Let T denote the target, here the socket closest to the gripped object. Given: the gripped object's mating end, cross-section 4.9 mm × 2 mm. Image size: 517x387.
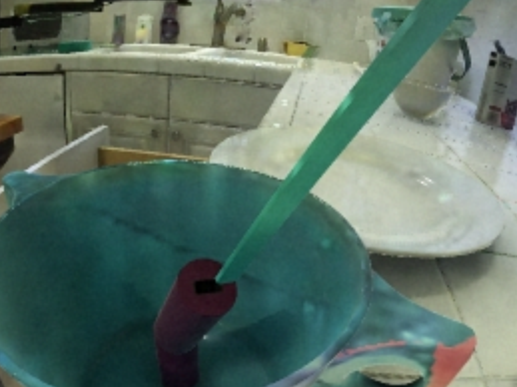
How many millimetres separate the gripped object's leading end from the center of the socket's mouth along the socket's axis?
7 mm
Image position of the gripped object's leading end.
[225, 280]
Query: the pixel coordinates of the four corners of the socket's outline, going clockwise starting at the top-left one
[194, 281], [218, 278], [221, 291], [197, 294]
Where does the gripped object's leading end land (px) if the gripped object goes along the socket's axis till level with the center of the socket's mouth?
[215, 293]
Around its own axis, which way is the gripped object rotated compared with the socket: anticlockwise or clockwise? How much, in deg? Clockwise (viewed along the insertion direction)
Anticlockwise, 2.6°
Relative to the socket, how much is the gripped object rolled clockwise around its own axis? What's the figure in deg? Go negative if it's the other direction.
-2.6
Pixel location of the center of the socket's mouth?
[208, 286]
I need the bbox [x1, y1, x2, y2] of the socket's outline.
[194, 278, 221, 294]
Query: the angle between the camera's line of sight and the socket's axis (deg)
28.4°
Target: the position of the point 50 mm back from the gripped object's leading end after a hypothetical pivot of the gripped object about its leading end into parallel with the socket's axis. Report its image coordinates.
[376, 91]
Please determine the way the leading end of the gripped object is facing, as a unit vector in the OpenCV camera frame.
[-0.46, 0.51, 0.73]
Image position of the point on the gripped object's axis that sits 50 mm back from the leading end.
[377, 94]
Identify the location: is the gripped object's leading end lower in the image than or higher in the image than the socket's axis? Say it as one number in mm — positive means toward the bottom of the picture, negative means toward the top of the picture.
+1
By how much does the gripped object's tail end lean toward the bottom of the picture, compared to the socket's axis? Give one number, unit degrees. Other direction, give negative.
+0.6
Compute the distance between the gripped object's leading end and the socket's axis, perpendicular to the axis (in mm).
2 mm
